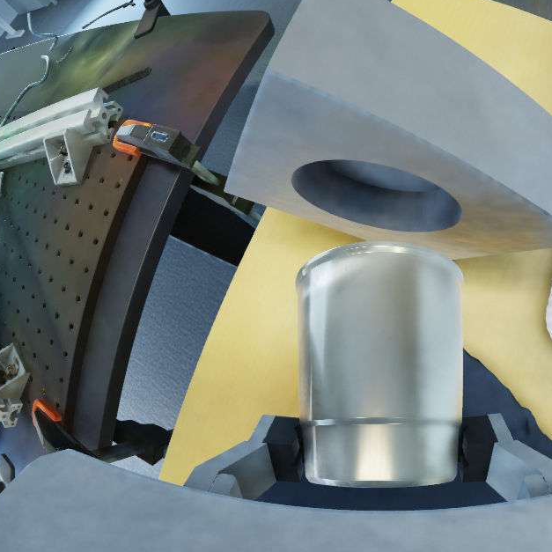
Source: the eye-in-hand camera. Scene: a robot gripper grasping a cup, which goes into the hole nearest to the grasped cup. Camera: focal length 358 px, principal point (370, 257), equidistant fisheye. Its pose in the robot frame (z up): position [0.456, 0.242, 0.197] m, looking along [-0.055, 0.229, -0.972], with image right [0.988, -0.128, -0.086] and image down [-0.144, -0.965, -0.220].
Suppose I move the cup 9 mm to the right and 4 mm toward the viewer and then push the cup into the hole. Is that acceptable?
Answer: Not yet. That move goes the wrong way. Swing the cup's back end 11 degrees to the left and 22 degrees away from the viewer, pivoting on its leading end. Move the cup 9 mm to the left and 4 mm toward the viewer. Then guide it straight in.

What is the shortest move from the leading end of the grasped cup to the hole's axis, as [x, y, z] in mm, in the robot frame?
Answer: [-7.7, 2.8, 5.5]

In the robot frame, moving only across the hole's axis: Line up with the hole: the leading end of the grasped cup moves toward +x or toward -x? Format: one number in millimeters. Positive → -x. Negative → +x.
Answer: 8

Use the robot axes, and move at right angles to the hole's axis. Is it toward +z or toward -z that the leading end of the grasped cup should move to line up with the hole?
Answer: +z

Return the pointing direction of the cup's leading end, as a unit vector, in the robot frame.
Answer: [0.09, 0.93, -0.35]

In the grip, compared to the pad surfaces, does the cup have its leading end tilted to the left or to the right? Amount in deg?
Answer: Left, 1 degree
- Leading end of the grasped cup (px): (379, 288)
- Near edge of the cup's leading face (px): (385, 239)
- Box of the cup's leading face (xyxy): [295, 239, 463, 321]
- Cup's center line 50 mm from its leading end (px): (380, 421)
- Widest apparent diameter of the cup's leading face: 168 px
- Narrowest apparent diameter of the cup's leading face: 82 px
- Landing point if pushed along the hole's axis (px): (396, 210)
